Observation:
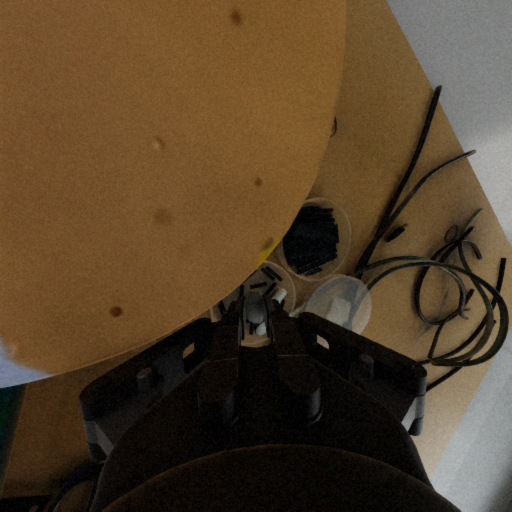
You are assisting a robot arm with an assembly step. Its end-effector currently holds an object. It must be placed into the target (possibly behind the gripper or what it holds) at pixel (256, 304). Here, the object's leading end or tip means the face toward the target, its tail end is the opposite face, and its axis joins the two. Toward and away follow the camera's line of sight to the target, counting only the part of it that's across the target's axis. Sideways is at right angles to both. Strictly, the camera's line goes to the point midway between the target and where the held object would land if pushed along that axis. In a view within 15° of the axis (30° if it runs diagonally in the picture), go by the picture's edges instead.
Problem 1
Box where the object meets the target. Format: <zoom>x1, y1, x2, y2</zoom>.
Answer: <zoom>150, 220, 300, 370</zoom>
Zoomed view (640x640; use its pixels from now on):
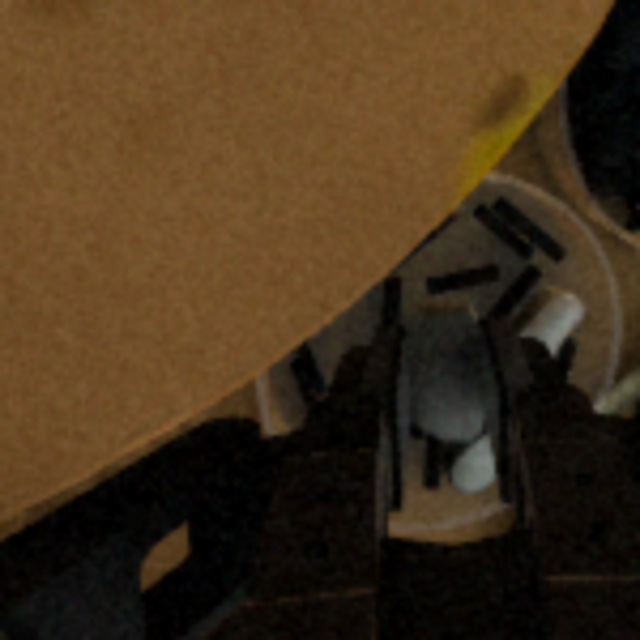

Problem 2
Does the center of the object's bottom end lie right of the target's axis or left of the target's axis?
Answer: Left

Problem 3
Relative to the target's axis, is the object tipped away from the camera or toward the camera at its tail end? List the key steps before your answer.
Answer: Leading end at (444,363)
10 mm back along its center line: (445,382)
If it were straight, that would be at (457,385)
The difference has a component of 8.4 px toward the camera
At about 3.96 px/mm, that's 8.4 / 3.96 = 2.1 mm
Its tail end leans asin(2.1 / 10) = 12° that way, so its leading end points away from the camera
Final answer: Toward

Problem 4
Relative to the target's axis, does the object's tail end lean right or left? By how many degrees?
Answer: Left, 11 degrees
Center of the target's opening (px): (455,358)
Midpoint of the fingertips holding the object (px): (446,374)
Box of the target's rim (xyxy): [266, 180, 616, 526]
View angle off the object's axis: 23 degrees
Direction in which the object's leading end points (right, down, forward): [-0.03, -0.09, 1.00]
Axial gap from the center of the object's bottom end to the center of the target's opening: 3.4 mm
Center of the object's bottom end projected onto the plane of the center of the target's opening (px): (439,357)
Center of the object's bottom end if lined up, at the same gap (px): (460,365)
